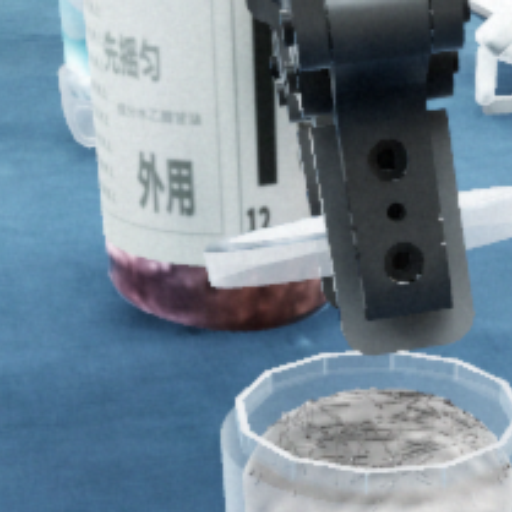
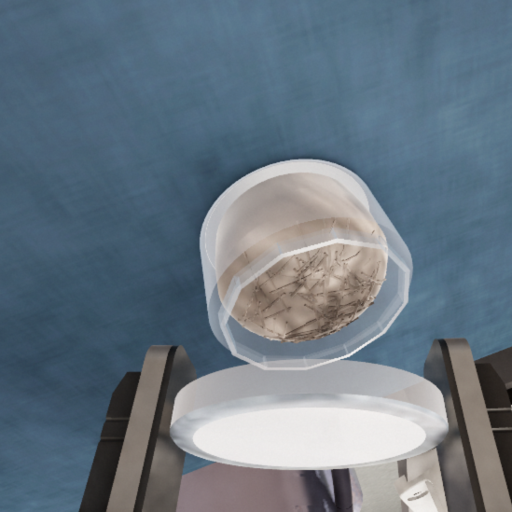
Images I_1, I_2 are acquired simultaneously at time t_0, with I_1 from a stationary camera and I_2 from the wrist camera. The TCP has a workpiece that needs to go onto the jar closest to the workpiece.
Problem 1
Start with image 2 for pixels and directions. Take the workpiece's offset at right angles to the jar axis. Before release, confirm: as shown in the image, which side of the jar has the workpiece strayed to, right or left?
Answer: Left
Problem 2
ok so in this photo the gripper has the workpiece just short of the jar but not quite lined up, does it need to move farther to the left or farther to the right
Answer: farther to the right
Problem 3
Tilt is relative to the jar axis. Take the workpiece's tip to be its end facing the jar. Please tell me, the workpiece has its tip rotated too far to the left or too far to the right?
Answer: Too far to the right.
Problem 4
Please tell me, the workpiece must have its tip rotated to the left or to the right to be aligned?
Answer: To the left.
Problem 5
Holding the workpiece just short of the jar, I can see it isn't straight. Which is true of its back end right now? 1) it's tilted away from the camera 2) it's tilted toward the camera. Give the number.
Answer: 1
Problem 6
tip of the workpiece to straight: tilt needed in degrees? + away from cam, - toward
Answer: +8°
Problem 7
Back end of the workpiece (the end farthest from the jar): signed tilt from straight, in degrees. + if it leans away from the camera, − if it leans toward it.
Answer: 8°
